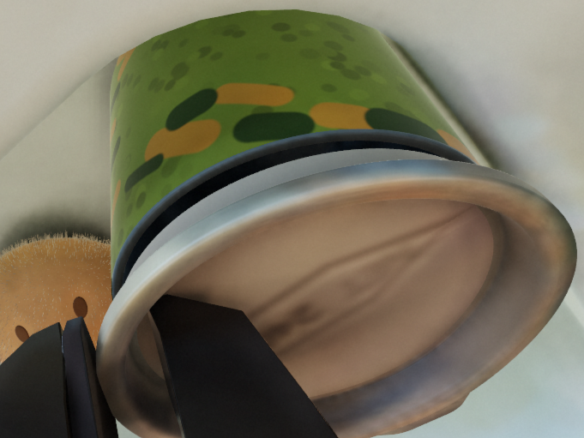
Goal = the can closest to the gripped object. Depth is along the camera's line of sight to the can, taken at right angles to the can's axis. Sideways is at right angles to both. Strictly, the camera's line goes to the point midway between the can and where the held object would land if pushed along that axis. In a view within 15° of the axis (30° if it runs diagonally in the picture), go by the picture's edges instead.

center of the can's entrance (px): [301, 286]
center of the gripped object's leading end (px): [308, 305]
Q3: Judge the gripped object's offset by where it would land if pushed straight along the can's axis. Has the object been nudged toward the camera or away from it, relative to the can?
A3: Toward it
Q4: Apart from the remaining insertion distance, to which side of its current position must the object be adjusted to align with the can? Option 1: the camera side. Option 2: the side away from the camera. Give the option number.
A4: 2
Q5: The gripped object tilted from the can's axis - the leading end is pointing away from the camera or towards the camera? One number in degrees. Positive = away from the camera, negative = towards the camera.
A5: 1
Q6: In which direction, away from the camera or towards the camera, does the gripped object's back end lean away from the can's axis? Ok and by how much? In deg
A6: 1 degree towards
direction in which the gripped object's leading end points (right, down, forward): [-0.14, -0.69, 0.71]
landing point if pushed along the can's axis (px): [297, 270]
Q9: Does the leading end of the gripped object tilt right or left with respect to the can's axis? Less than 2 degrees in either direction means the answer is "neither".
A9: left
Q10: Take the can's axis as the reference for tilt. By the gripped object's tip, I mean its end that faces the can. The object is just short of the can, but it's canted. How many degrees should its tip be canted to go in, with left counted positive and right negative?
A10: -4°
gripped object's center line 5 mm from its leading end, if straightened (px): [317, 334]
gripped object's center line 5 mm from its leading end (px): [319, 333]
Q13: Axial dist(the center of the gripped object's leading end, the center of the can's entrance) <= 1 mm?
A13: no
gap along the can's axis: 6.9 mm
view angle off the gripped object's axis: 57 degrees
